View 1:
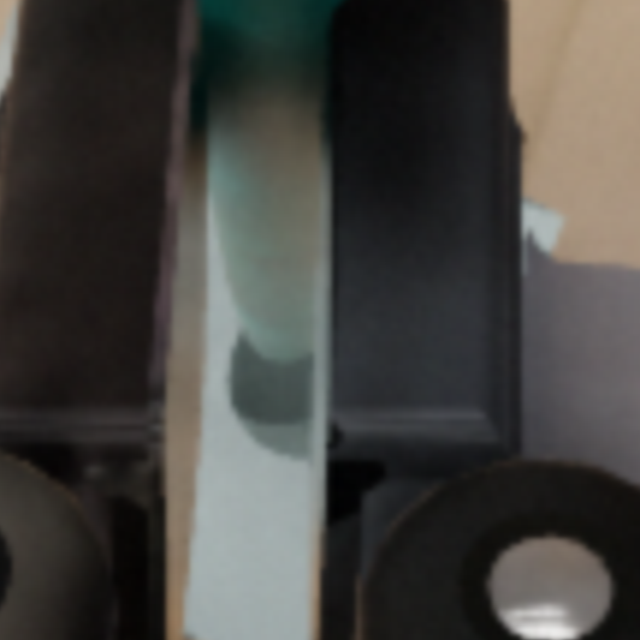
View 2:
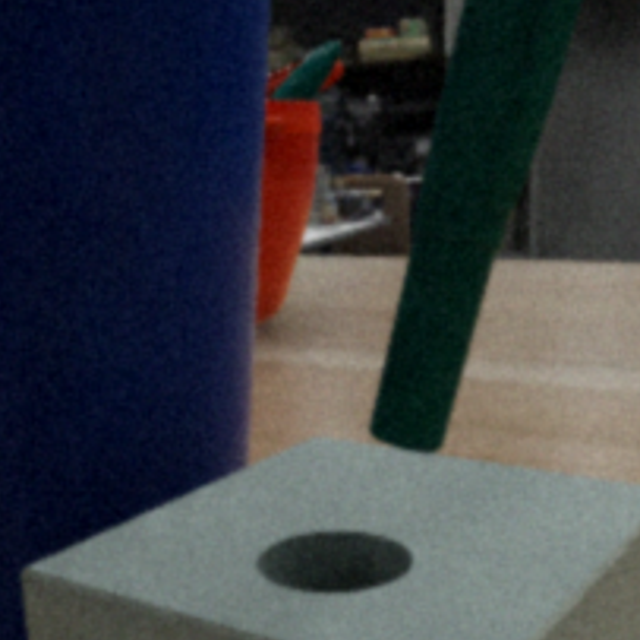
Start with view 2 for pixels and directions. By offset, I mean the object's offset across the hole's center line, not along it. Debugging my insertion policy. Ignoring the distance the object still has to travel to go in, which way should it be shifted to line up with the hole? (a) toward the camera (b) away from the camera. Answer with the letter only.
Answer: a
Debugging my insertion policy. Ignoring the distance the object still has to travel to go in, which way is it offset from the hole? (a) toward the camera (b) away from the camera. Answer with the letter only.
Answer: b
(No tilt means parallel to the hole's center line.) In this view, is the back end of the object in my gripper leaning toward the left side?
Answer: No
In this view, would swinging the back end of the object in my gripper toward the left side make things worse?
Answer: No
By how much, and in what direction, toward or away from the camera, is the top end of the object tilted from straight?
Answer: 6° away from the camera
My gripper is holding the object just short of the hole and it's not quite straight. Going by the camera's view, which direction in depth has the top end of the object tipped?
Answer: Away from the camera
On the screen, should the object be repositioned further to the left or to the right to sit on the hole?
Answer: It should be repositioned further to the left.
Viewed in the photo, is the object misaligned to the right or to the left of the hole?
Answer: Right
